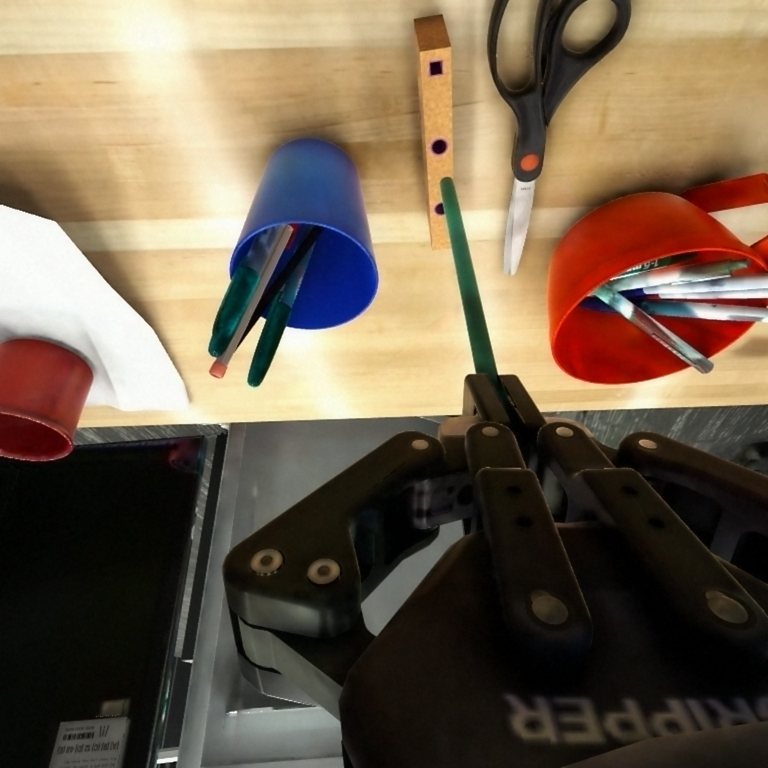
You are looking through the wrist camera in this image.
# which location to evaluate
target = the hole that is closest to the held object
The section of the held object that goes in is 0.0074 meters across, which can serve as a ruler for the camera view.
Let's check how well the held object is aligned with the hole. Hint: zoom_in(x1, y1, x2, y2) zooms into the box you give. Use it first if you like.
zoom_in(380, 130, 490, 240)
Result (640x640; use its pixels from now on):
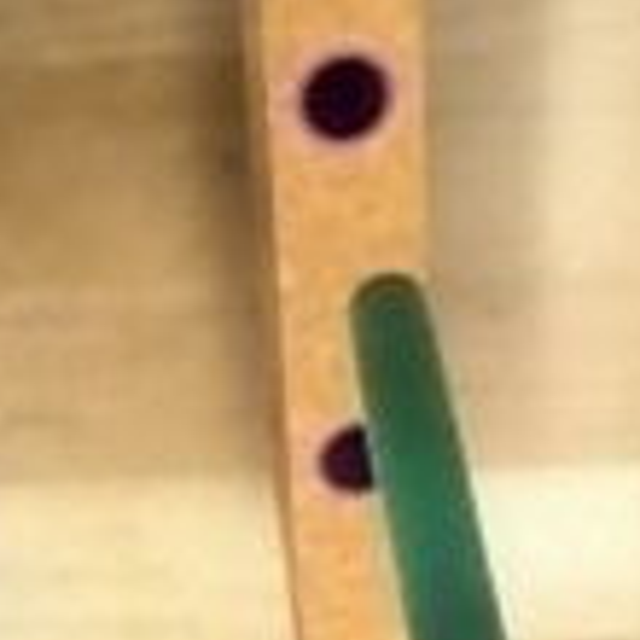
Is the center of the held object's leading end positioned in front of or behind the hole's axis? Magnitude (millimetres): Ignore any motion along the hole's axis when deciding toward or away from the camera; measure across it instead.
in front, 2.8 mm
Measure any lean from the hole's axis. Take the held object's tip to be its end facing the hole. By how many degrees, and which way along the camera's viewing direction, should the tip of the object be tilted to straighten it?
3.7° toward the camera
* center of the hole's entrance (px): (345, 99)
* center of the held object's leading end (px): (385, 302)
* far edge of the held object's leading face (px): (392, 340)
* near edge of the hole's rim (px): (337, 58)
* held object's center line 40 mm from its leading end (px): (442, 572)
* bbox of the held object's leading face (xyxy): [343, 263, 427, 341]
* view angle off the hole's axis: 30.5°
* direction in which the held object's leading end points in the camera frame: [-0.03, -0.78, 0.63]
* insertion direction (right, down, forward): [-0.04, -0.82, 0.57]
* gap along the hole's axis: 37.1 mm
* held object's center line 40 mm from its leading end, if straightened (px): (442, 601)
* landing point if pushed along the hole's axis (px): (341, 70)
